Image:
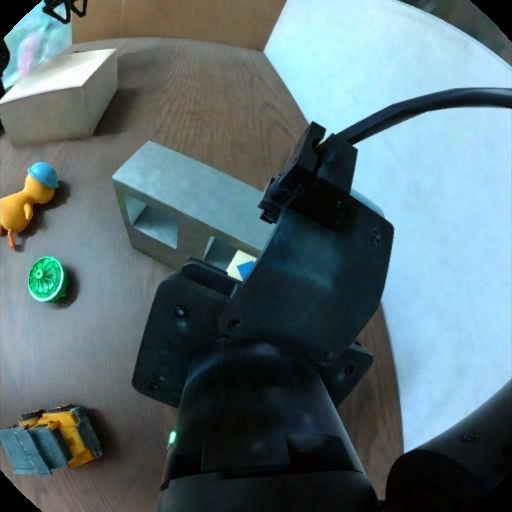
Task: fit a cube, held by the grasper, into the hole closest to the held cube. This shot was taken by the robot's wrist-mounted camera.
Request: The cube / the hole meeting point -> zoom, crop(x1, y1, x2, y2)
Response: crop(130, 140, 360, 370)
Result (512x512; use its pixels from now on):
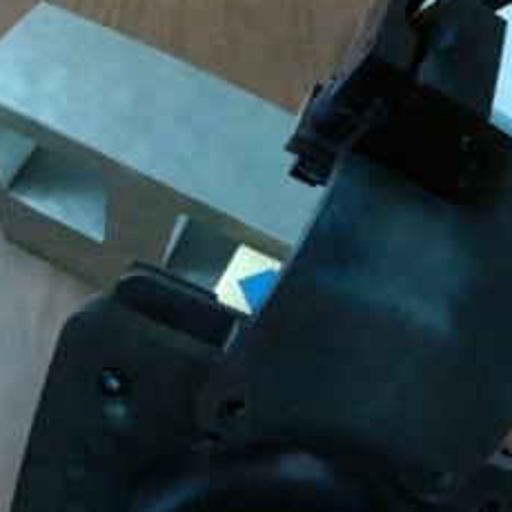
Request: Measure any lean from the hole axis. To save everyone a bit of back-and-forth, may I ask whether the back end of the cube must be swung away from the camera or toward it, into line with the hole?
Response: Toward
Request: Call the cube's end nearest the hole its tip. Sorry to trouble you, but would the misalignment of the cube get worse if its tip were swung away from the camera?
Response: No
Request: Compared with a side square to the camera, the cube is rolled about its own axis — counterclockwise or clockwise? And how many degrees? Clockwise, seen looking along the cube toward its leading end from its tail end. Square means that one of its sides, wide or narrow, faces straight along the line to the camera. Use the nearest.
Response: 11.2° clockwise
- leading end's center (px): (287, 298)
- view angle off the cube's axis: 66.4°
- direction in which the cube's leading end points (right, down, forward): [0.32, -0.83, 0.46]
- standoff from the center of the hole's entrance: 1.1 mm
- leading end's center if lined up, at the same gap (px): (230, 278)
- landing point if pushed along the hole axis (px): (288, 296)
